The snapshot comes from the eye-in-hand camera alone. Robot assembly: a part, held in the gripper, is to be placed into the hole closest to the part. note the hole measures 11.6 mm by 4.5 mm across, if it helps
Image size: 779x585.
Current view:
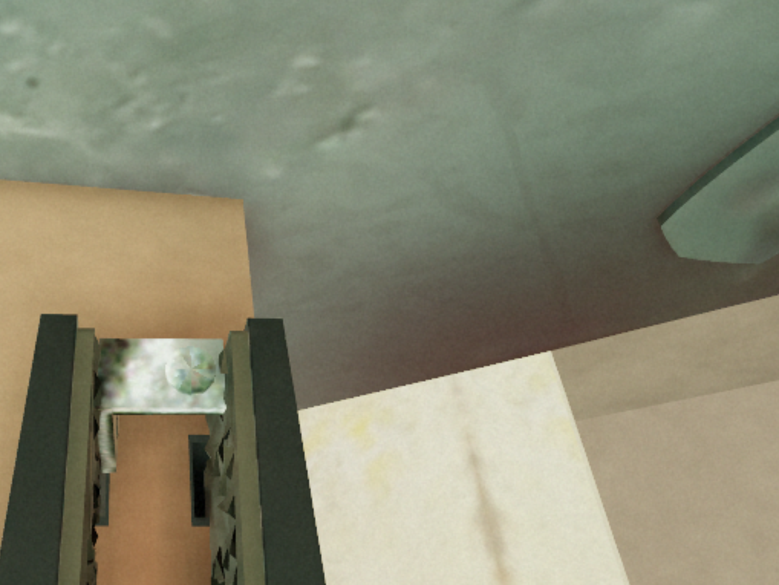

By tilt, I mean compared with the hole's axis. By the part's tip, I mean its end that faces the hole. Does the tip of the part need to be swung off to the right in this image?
No.
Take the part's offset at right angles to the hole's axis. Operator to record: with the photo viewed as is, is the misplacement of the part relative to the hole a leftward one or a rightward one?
Rightward
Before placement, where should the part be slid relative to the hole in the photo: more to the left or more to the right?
It should be slid more to the left.
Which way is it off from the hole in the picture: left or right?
Right
